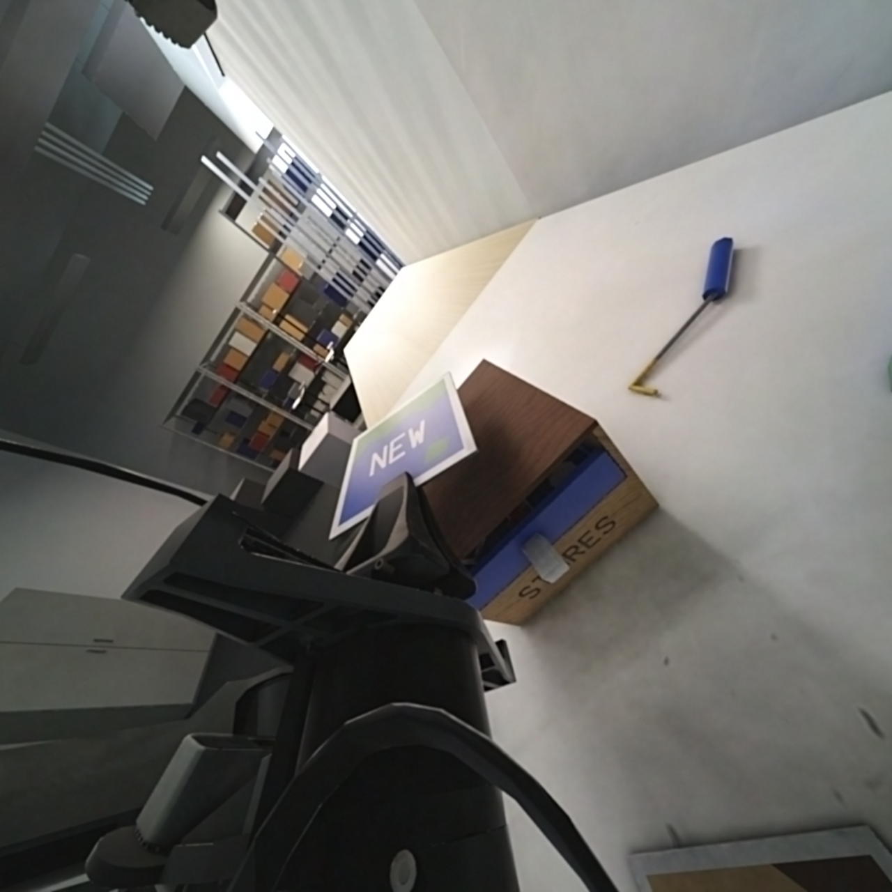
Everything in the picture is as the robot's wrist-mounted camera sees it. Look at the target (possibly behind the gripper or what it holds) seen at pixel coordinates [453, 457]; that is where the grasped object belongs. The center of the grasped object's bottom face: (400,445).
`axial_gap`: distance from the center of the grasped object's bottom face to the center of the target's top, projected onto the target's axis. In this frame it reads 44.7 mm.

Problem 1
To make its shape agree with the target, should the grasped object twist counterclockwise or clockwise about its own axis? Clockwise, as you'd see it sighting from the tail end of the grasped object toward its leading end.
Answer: counterclockwise
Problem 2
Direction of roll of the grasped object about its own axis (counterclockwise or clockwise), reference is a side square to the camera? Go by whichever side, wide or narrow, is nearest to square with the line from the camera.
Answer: clockwise
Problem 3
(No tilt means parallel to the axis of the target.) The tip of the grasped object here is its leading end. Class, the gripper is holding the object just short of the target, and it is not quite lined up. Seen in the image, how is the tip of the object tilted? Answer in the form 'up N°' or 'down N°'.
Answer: down 11°
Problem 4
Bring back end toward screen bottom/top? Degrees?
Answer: Toward screen bottom, 11°
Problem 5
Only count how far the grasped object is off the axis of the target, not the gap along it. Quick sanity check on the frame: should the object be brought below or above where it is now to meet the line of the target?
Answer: Above
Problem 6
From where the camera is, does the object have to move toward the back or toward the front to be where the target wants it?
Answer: front
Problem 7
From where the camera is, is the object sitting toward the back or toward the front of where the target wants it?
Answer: back
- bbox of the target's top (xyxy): [381, 356, 598, 606]
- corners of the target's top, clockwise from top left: (484,356), (598,419), (408,606), (381,476)
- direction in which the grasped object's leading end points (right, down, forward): [0.57, 0.62, 0.55]
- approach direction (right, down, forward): [0.69, 0.47, 0.55]
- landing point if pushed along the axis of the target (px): (440,469)
